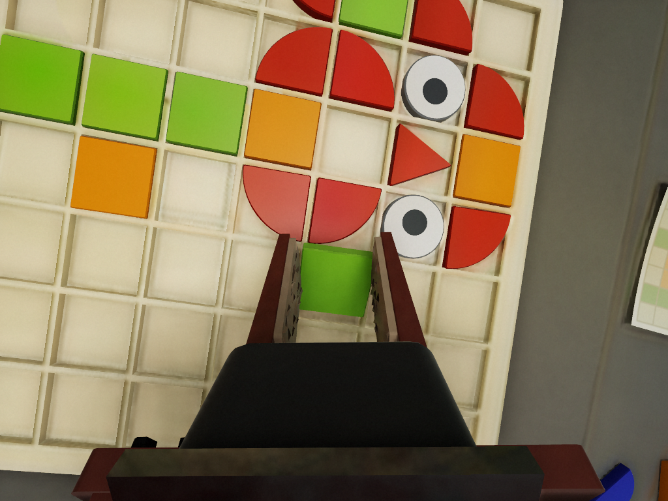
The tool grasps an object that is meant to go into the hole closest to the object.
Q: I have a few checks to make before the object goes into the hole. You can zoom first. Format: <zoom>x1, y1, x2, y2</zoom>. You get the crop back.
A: <zoom>210, 190, 420, 400</zoom>
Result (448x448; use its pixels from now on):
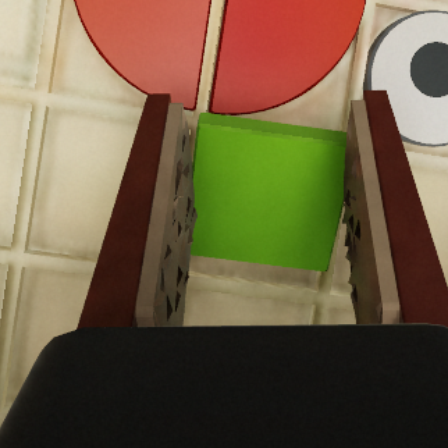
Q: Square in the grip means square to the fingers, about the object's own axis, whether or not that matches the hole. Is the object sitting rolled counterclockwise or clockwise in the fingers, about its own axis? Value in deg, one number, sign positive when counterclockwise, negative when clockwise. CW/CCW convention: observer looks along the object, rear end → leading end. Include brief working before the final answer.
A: Across its leading end, its midline runs from (191, 179) to (339, 198)
Square in the fingers, that would run from (191, 190) to (341, 187)
So it's rolled about 10° clockwise
Final answer: -10
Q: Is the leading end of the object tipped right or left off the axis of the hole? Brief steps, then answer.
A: Leading end at (266, 188)
10 mm back along its center line: (265, 221)
If it were straight, that would be at (274, 195)
The difference has a component of 7.4 px left
At about 6.17 px/mm, that's 7.4 / 6.17 = 1.2 mm
Its rear end leans asin(1.2 / 10) = 7° that way, so its leading end points right
Final answer: Right
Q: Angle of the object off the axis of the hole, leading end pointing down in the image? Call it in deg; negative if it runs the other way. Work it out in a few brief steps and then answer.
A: Leading end at (266, 188)
10 mm back along its center line: (265, 221)
If it were straight, that would be at (274, 195)
The difference has a component of 26.8 px down in the image
At about 6.21 px/mm, that's 26.8 / 6.21 = 4.3 mm
Its rear end leans asin(4.3 / 10) = 25° that way, so its leading end points up in the image
Final answer: -25
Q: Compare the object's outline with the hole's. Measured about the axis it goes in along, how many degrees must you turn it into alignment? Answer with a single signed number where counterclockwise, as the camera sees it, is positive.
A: -2 degrees
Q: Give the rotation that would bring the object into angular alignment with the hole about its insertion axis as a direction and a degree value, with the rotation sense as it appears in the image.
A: clockwise 2 deg
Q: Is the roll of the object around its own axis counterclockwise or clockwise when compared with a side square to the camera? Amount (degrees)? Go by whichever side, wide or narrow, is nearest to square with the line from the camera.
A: Clockwise, 8°
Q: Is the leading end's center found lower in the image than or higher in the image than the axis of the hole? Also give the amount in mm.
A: Higher, 5.5 mm
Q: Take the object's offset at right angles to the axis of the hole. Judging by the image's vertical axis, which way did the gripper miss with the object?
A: Up
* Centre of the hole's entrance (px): (261, 213)
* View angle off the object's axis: 32°
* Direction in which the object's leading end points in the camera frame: [0.01, -0.46, 0.89]
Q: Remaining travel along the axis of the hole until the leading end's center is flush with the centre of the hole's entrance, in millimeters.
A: Can't tell exactly from nearly end-on: probably 0 to 11 mm. A look from the side would settle it.
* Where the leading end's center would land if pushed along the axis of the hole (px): (260, 183)
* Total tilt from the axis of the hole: 27°
